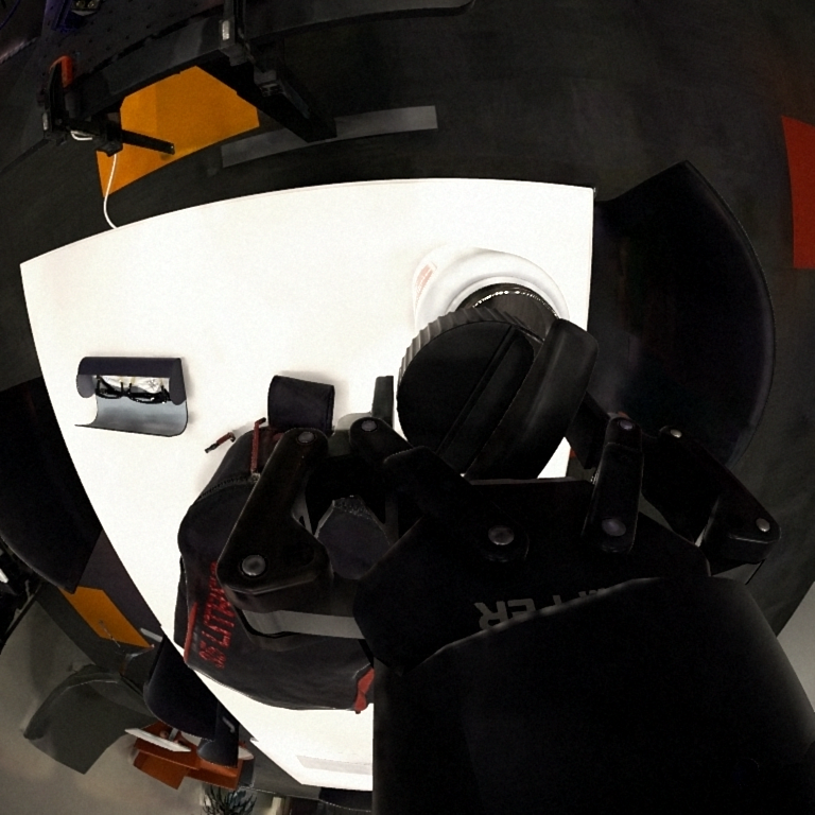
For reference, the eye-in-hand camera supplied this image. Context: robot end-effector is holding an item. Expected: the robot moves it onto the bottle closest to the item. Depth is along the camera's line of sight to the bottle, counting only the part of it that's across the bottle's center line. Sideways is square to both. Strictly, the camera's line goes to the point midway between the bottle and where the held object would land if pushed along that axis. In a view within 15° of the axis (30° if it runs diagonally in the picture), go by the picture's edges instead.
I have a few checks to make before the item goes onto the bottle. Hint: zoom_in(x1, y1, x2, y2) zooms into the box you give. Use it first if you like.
zoom_in(290, 190, 630, 530)
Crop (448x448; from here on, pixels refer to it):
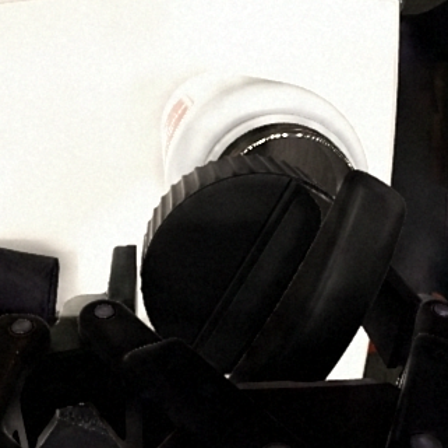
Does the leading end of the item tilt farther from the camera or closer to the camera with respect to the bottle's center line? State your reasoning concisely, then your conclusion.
Leading end at (243, 252)
50 mm back along its center line: (275, 335)
If it were straight, that would be at (272, 323)
The difference has a component of 11.7 px farther from the camera
At about 3.38 px/mm, that's 11.7 / 3.38 = 3.5 mm
Its tail end leans asin(3.5 / 50) = 4° that way, so its leading end points closer to the camera
Answer: Closer
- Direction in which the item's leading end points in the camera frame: [-0.02, -0.48, 0.88]
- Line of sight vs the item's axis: 27°
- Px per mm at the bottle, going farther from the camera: 2.5
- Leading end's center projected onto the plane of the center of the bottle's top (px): (236, 234)
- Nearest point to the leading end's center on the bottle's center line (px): (303, 225)
